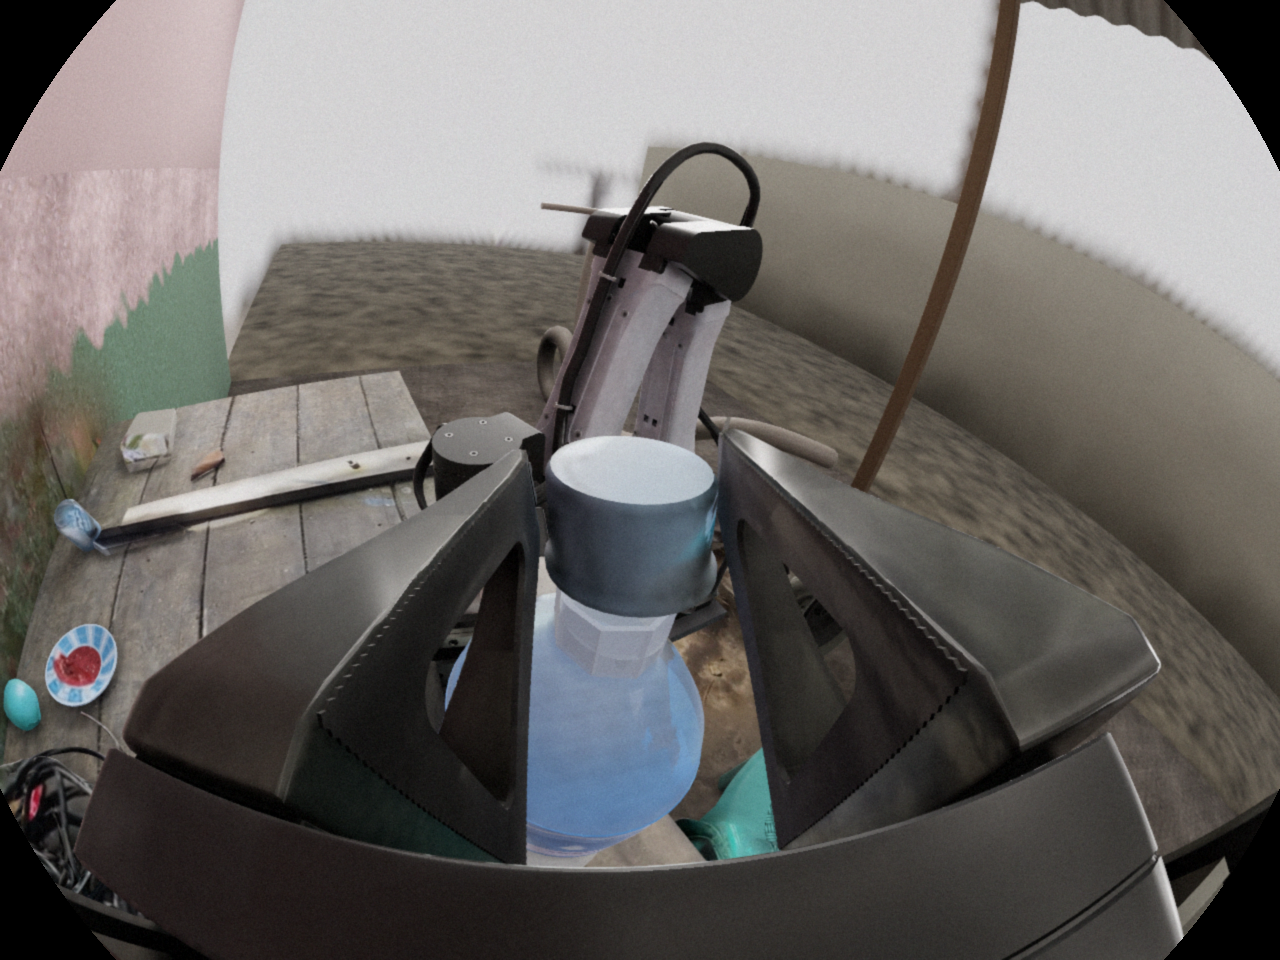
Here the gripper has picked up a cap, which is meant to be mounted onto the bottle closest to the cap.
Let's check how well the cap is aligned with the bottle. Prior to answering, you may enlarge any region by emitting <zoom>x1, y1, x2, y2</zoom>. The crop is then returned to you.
<zoom>460, 440, 780, 760</zoom>
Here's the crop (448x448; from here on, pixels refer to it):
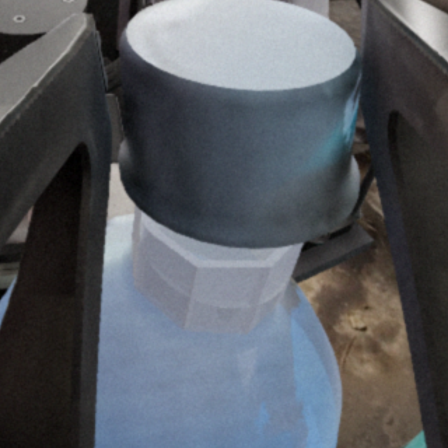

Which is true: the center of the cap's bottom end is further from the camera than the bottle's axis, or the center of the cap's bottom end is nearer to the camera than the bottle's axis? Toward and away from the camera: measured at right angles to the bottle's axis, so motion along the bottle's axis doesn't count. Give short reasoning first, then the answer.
Leading end at (238, 170), bottle at (225, 202)
Gap along the axis ≈ 12.7 mm
Pushed straight on, it lands at (223, 229)
Its miss has a component of 27.2 px nearer to the camera
Scale that way ≈ 4.53 px/mm
Offset = 27.2 / 4.53 = 6.0 mm
So: nearer

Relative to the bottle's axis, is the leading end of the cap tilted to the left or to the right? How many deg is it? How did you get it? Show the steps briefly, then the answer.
Leading end at (238, 170)
20 mm back along its center line: (250, 41)
If it were straight, that would be at (268, 53)
The difference has a component of 20.9 px to the left
At about 7.96 px/mm, that's 20.9 / 7.96 = 2.6 mm
Its top leans asin(2.6 / 20) = 7° that way, so its leading end points to the right
So: 7° right

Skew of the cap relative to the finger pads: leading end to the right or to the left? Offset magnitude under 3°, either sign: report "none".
left

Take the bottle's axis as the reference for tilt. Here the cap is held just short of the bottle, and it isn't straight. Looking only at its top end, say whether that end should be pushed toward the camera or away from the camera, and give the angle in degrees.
Toward the camera, 6°

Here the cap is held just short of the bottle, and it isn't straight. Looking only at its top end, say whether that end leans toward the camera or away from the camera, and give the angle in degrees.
Away from the camera, 6°
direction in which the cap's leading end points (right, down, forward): [-0.08, 0.89, 0.44]
